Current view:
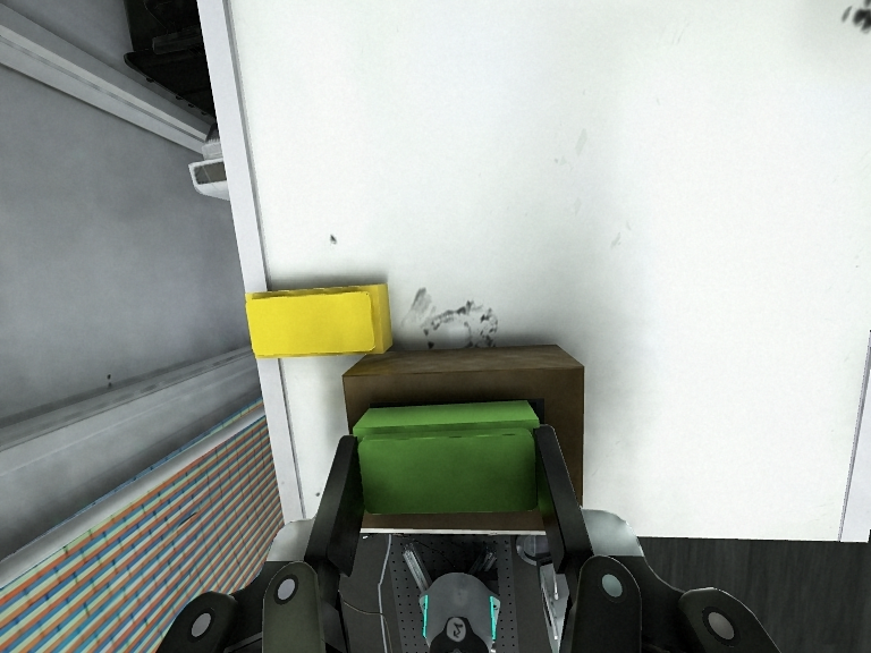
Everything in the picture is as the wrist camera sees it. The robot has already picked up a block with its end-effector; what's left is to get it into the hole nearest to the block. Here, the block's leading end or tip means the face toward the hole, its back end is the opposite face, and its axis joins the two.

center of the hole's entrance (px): [456, 441]
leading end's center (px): [449, 442]
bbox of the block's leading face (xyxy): [368, 400, 531, 481]
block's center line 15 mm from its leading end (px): [447, 461]
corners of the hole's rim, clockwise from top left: [376, 406], [536, 402], [537, 476], [384, 476]
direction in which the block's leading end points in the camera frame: [0.08, -0.09, 0.99]
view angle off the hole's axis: 30°
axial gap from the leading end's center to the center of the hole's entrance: 0.2 cm
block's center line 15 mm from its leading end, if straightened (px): [447, 464]
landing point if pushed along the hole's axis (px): [449, 439]
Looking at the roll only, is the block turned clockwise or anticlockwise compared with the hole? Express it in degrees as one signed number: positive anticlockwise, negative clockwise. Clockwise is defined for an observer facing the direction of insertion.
1
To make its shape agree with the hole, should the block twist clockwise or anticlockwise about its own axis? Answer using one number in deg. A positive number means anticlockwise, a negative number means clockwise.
-1
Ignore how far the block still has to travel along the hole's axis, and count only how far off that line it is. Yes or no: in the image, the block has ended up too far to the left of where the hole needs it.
Yes
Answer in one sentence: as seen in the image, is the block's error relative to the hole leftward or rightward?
Its error is leftward.
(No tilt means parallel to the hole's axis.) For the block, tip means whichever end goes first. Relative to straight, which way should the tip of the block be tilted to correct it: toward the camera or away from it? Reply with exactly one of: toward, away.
toward
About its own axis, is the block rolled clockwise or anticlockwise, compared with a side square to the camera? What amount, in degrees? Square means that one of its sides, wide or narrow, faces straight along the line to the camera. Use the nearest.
9° anticlockwise
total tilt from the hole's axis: 5°
